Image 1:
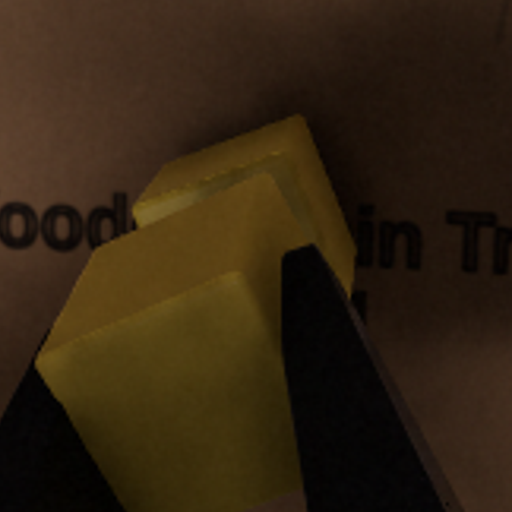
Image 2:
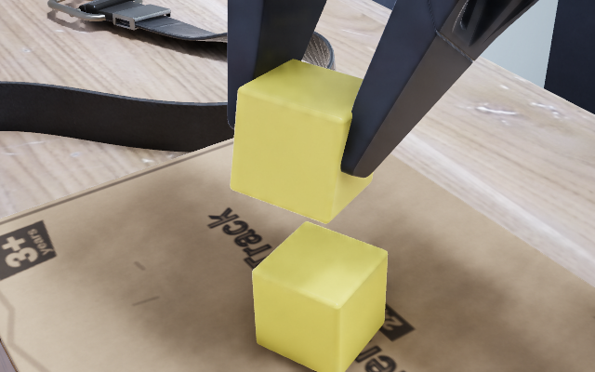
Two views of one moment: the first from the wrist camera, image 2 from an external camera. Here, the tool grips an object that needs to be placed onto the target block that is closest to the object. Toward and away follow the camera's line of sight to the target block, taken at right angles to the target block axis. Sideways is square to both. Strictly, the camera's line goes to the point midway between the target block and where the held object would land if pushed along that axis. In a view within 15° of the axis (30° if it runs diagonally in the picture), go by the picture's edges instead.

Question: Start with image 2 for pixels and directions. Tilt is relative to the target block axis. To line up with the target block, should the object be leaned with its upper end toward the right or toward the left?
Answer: Its upper end should be leaned toward the left.

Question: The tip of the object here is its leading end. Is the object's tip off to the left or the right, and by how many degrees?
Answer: The left, 8°

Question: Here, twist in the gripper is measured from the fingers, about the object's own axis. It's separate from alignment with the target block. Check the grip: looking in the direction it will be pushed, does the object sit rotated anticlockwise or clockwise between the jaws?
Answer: It sits rotated anticlockwise between the jaws.

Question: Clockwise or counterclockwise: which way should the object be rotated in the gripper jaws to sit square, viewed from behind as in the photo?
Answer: Clockwise

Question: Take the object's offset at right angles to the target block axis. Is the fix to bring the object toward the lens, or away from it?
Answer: Away from the lens, 0.8 mm.

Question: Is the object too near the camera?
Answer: Yes

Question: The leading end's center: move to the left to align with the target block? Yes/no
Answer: no

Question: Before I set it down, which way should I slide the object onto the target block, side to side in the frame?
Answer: Right

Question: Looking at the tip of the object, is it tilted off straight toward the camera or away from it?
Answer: Toward

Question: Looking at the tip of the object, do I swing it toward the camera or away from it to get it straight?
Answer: Away

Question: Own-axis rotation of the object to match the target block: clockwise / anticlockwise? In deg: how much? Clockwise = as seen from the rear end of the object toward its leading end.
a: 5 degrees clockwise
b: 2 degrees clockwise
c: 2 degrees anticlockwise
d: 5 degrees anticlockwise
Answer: a

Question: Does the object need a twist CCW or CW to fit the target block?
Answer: It needs a 5° twist CW.
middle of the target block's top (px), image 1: (239, 258)
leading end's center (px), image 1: (227, 291)
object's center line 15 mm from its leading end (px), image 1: (207, 360)
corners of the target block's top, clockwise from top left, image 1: (127, 206), (288, 148), (352, 310), (191, 366)
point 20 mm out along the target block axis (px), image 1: (217, 311)
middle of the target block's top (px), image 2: (320, 259)
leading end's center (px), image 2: (302, 186)
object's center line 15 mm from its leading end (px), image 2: (310, 128)
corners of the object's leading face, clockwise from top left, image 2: (227, 190), (281, 151), (372, 182), (327, 226)
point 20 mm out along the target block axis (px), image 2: (320, 194)
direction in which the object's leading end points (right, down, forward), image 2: [-0.11, 0.87, 0.47]
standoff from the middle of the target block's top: 22.7 mm
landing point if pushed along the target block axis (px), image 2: (304, 262)
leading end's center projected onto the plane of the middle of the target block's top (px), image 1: (251, 233)
